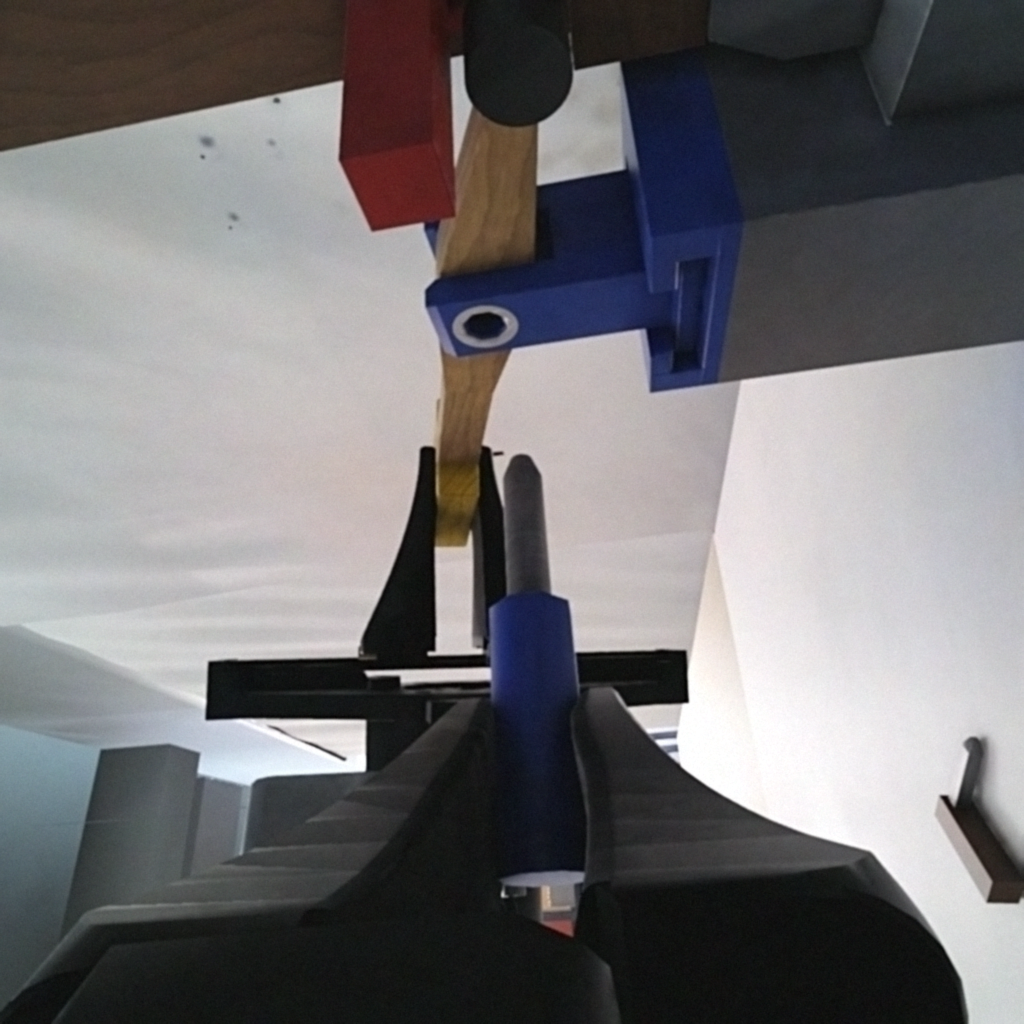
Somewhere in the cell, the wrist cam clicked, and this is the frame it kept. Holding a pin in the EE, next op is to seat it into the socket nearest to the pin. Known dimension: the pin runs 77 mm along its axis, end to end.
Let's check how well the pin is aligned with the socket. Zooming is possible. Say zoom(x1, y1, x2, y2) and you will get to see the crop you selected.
zoom(280, 230, 720, 670)
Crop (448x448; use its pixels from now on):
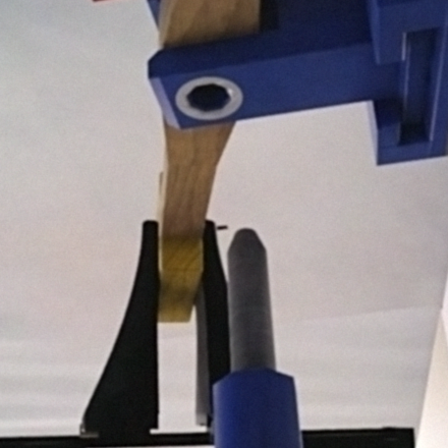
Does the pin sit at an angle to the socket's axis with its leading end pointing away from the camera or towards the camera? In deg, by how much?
away, 11 deg
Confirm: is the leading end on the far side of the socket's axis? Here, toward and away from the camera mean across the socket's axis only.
no
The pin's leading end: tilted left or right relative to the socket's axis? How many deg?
right, 1 deg
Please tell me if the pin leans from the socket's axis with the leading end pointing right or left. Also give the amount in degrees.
right, 1 deg
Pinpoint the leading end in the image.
(245,233)
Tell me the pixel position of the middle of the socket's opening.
(208,98)
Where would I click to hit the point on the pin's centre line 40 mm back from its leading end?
(257,418)
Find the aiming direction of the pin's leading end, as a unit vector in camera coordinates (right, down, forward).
[-0.04, -0.82, 0.57]
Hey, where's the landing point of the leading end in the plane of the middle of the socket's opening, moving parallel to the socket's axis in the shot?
(232,85)
